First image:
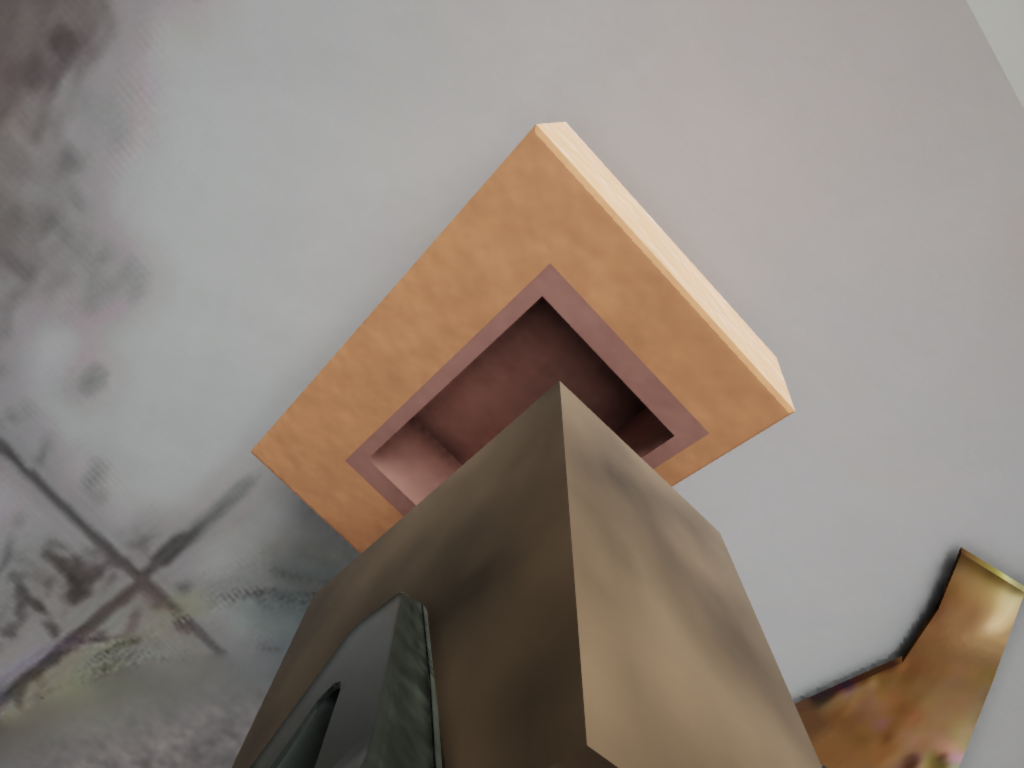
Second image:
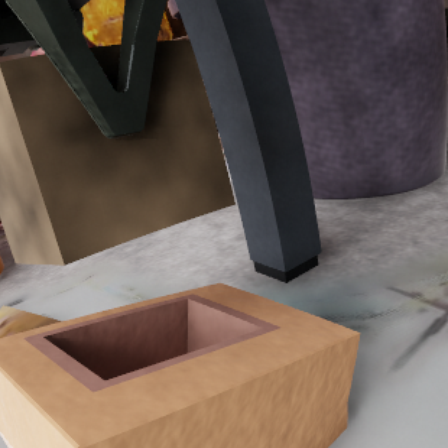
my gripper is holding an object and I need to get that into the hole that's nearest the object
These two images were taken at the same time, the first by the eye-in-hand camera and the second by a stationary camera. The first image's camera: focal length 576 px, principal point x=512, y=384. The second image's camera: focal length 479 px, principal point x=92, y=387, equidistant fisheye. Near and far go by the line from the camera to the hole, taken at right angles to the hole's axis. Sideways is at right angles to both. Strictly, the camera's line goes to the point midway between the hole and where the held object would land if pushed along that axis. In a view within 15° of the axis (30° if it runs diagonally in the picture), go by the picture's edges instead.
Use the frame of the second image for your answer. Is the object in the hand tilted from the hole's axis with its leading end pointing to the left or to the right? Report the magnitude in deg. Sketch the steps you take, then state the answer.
Leading end at x=124, y=231
50 mm back along its center line: x=89, y=114
If it were straight, that would be at x=117, y=109
The difference has a component of 28.8 px to the left
At about 2.57 px/mm, that's 28.8 / 2.57 = 11.2 mm
Its tail end leans asin(11.2 / 50) = 13° that way, so its leading end points to the right
Answer: right, 13 degrees
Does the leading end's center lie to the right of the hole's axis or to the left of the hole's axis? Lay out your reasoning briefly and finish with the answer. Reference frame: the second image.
Leading end at x=124, y=231, hole at x=154, y=331
Gap along the axis ≈ 41.8 mm
Pushed straight in, it lands at x=128, y=326
Its miss has a component of 26.1 px to the left
Scale that way ≈ 2.33 px/mm
Offset = 26.1 / 2.33 = 11.2 mm
Answer: left
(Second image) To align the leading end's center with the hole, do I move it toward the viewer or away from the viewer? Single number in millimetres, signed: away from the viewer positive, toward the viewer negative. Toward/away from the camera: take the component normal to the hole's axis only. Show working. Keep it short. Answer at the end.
The second image: leading end at x=124, y=231, hole at x=154, y=331
The first image: leading end at x=506, y=565, hole at x=506, y=448
Let g be the gap along the axis, d the offset away from the second image's camera, and s the offset to the right in the second image
s ≈ -11.2 mm
In the second image it looks 41.0 mm out along the axis: 0.93 g + 0.37 d + 0.01 s = 41.0
In the first image it looks 12.7 mm across the axis (right is positive): 0.58 d - 0.81 s = 12.7
Solving: g = 41.7 mm, d = 6.3 mm
Answer: -6.3
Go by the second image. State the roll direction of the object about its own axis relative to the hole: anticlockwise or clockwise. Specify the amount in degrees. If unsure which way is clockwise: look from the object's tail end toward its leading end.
clockwise, 1 degree
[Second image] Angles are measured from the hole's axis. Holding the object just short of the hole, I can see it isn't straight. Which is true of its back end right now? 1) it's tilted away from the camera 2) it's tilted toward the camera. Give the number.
1
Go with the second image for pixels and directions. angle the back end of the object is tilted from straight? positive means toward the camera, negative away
-2°
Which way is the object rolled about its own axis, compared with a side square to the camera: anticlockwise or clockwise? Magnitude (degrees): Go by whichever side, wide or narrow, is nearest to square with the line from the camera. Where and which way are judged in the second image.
anticlockwise, 31 degrees
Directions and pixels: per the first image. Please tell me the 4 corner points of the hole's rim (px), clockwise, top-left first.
x=367, y=459, x=542, y=296, x=674, y=436, x=478, y=565
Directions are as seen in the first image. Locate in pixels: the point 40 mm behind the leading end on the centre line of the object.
x=493, y=738
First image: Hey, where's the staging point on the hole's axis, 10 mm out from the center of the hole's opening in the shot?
x=496, y=467
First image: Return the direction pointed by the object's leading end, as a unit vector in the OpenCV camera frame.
[0.04, -0.42, 0.91]
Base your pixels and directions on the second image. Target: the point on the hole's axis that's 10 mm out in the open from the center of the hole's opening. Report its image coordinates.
x=154, y=309
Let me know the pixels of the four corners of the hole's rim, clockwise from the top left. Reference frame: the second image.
x=42, y=336, x=188, y=298, x=263, y=328, x=104, y=380
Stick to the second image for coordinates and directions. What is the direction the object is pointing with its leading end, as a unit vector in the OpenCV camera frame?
[0.28, 0.87, 0.41]
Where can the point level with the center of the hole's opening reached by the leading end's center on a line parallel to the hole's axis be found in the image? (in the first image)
x=546, y=466
